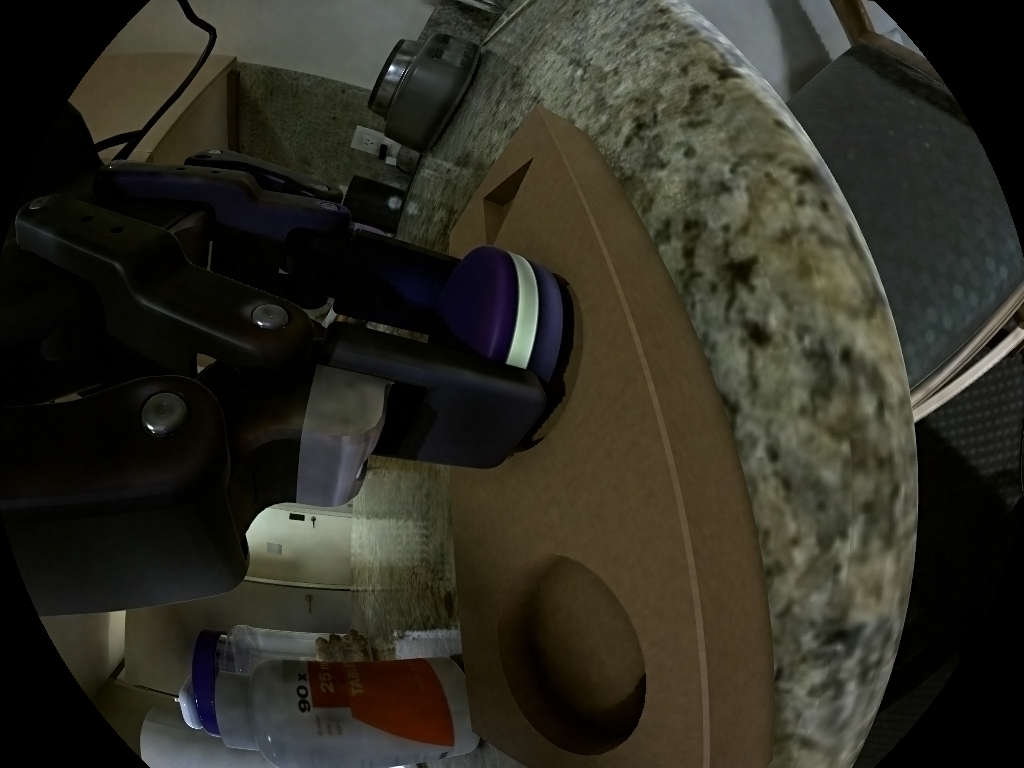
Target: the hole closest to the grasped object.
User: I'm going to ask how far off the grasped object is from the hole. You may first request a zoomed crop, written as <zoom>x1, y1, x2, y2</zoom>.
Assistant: <zoom>300, 180, 650, 530</zoom>
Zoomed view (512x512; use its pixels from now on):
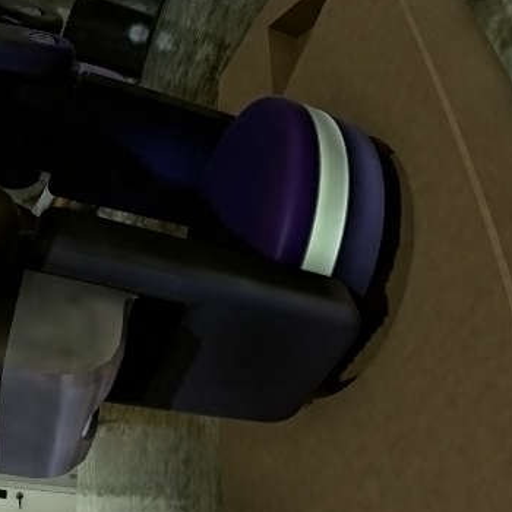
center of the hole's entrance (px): [322, 263]
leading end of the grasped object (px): [306, 242]
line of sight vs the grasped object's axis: 61.9°
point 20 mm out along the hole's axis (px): [197, 232]
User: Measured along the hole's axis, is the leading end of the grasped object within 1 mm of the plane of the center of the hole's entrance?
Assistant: yes
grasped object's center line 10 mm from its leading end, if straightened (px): [250, 227]
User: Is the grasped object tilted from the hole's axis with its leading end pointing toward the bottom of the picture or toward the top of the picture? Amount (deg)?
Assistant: up, 0.1°
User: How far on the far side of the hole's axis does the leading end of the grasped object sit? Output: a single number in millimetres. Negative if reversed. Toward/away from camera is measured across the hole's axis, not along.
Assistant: 5.4
